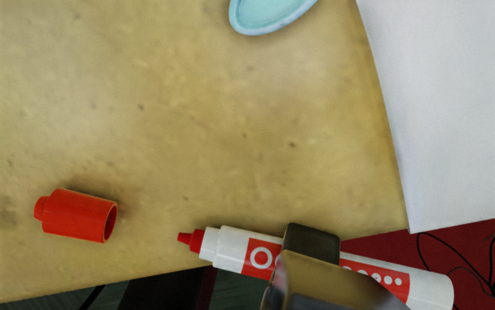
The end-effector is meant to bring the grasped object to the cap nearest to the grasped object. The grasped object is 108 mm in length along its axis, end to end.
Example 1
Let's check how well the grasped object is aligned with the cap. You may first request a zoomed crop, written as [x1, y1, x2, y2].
[70, 100, 270, 300]
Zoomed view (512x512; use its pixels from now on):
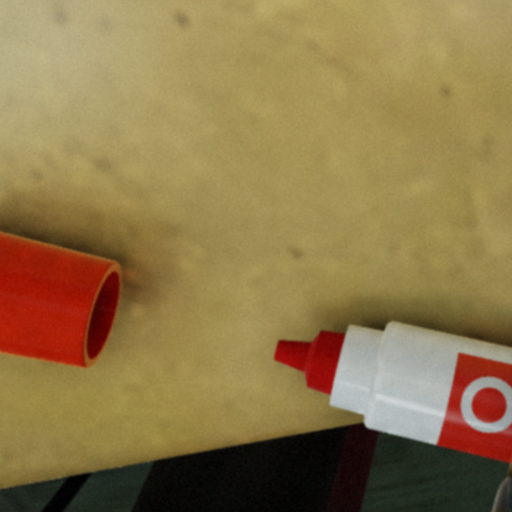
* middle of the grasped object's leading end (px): [276, 349]
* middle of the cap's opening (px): [103, 314]
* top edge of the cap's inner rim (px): [115, 270]
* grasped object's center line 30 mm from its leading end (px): [465, 394]
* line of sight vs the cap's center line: 76°
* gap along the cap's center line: 26.7 mm
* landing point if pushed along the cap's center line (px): [107, 313]
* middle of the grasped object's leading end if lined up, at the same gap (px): [274, 352]
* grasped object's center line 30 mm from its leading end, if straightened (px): [466, 391]

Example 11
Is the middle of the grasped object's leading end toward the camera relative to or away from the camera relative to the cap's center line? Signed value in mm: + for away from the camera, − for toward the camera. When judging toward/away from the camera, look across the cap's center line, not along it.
2.1

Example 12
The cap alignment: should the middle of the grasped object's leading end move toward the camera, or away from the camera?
toward
